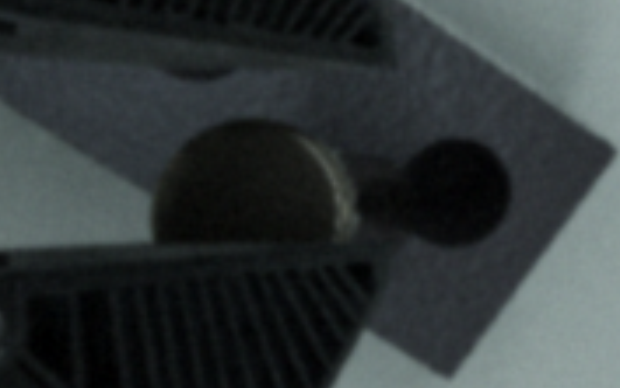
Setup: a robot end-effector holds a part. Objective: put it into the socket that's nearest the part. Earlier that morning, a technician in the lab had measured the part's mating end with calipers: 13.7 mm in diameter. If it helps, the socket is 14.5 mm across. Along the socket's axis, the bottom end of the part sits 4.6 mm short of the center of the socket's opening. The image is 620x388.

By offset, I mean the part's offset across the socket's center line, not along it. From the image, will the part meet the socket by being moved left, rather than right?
No

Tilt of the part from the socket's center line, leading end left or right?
right

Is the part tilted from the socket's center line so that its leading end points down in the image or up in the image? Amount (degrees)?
down, 11°

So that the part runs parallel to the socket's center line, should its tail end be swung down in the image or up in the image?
down

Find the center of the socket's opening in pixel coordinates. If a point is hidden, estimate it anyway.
[454, 192]

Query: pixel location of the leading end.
[363, 208]

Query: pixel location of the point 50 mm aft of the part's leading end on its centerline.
[279, 212]

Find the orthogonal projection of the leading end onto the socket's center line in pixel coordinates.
[457, 199]

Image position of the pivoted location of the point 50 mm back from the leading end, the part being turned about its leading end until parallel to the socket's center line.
[389, 301]

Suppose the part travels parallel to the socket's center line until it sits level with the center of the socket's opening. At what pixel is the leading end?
[361, 201]
